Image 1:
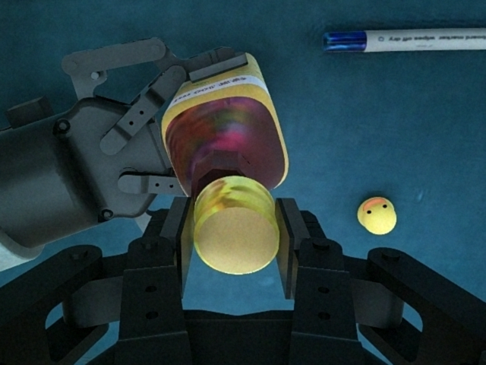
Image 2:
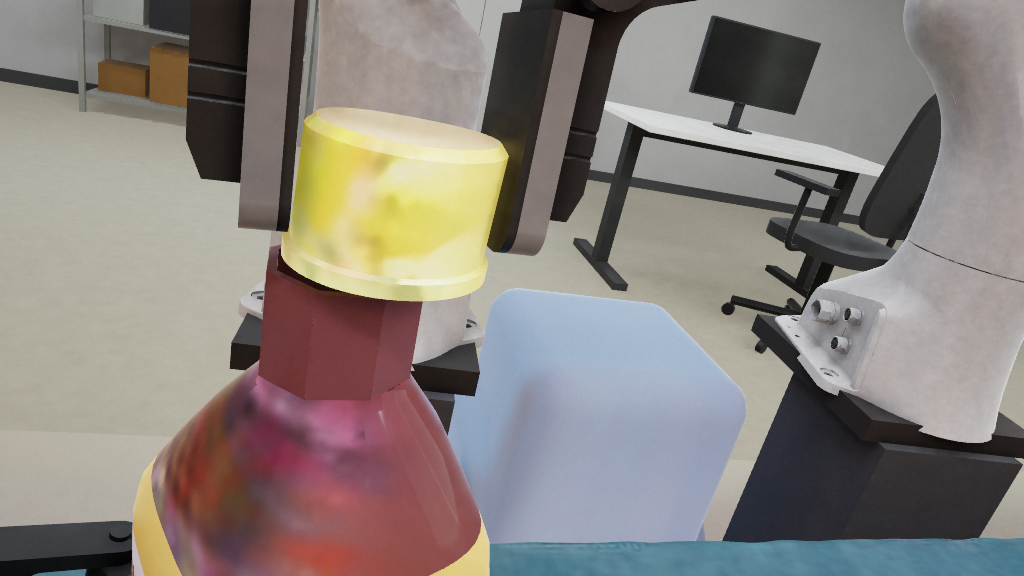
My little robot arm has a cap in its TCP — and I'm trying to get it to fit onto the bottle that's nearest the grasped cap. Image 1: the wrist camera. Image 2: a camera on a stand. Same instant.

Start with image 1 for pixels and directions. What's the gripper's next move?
Shift the cap 5.3 mm left and 6.0 mm closer to the camera. Then guide it straight on.
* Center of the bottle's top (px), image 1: [222, 195]
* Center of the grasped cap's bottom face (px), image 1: [234, 212]
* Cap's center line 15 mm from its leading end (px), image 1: [235, 230]
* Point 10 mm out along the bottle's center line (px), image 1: [221, 206]
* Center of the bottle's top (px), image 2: [347, 264]
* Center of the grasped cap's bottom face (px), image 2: [385, 263]
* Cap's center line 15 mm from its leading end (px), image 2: [400, 175]
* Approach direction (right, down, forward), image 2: [-0.21, 0.91, 0.36]
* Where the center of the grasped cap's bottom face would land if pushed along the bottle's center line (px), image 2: [383, 281]
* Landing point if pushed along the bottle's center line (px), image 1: [234, 208]
